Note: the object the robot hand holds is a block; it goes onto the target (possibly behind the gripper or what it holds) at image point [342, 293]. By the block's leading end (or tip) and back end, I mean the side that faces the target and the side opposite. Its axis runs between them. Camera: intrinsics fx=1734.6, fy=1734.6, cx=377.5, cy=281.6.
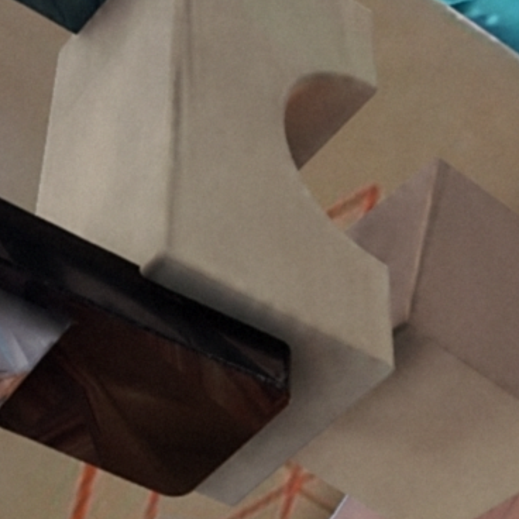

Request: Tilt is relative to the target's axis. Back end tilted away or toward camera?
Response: toward
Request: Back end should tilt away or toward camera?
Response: away
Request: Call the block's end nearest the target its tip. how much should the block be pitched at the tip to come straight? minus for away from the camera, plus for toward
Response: +6.7°
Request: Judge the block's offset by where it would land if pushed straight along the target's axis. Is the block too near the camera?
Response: Yes
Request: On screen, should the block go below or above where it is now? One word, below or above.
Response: below
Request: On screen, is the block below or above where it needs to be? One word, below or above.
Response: above
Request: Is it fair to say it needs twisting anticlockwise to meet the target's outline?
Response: No
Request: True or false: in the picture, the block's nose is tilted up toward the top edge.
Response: True
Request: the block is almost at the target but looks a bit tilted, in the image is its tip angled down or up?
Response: its tip is angled up.
